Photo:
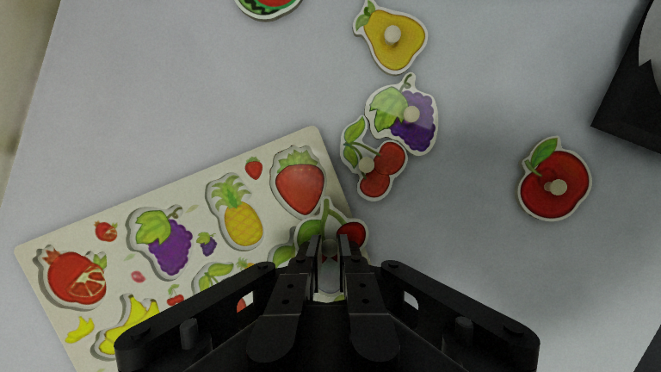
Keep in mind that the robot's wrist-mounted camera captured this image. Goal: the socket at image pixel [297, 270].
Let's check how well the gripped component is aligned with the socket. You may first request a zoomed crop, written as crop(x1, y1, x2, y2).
crop(190, 72, 490, 372)
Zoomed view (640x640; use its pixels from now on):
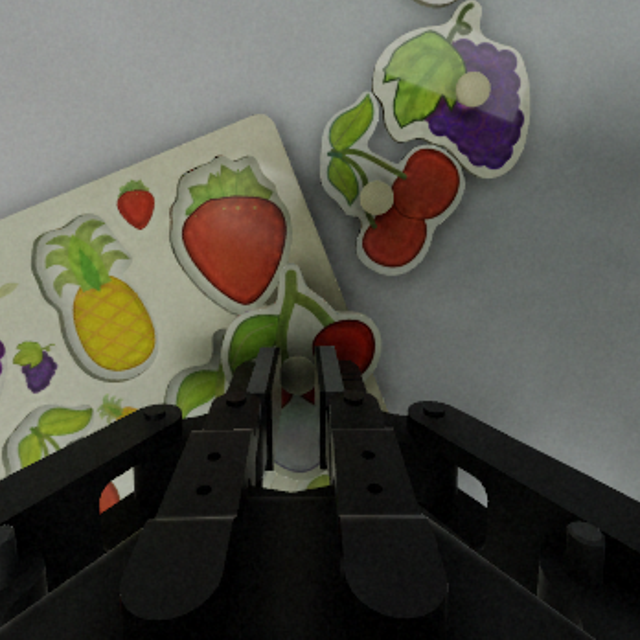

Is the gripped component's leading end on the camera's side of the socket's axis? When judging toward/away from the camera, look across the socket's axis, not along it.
Yes

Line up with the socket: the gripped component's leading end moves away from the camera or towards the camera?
Away

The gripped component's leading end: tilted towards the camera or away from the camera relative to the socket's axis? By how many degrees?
0°

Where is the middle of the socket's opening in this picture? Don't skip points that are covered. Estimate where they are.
(228, 423)

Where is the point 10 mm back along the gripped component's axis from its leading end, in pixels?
(293, 382)

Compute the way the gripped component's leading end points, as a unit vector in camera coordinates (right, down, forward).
[0.01, -0.07, 1.00]

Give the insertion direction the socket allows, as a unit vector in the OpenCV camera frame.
[0.02, -0.08, 1.00]

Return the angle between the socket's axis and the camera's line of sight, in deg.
28

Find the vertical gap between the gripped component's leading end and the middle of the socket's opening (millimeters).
22

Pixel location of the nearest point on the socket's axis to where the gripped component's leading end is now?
(218, 451)

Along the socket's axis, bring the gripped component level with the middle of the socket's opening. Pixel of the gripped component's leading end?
(295, 353)

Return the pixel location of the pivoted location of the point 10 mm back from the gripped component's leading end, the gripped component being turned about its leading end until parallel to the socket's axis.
(293, 382)
